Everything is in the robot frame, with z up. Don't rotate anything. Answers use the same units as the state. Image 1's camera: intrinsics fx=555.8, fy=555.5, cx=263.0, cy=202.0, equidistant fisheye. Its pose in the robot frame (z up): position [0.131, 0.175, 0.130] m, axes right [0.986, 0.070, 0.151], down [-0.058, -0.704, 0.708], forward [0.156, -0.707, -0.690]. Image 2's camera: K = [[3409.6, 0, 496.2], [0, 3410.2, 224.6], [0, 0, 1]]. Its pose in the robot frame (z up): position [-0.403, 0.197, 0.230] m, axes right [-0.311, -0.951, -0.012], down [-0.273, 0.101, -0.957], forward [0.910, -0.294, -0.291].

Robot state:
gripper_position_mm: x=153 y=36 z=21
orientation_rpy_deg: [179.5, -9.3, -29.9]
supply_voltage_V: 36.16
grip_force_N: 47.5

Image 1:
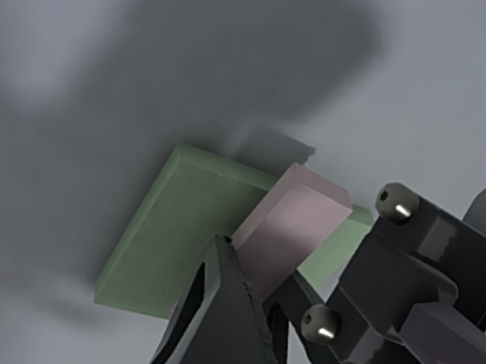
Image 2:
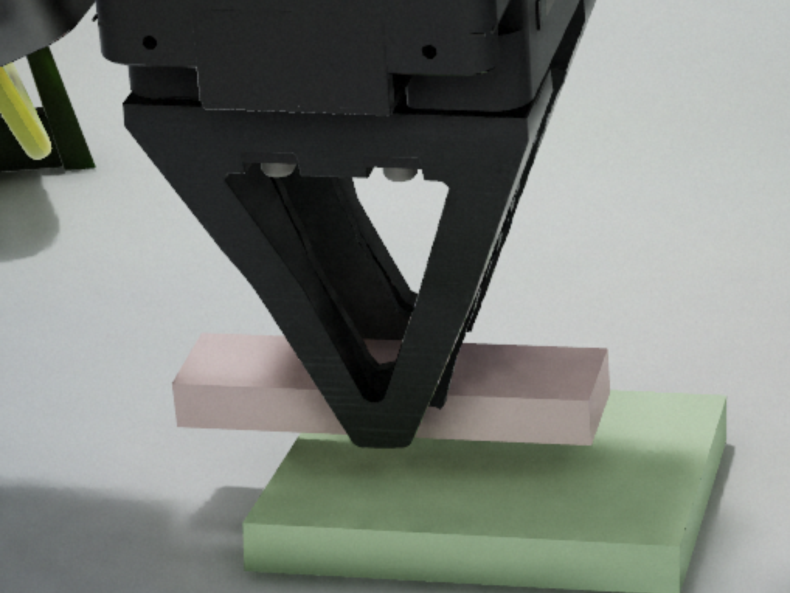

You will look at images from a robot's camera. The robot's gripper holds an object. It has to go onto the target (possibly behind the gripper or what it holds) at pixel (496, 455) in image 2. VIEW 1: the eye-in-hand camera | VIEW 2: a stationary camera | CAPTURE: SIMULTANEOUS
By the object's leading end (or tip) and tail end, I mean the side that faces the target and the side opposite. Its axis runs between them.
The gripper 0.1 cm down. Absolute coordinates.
x=153 y=36 z=20
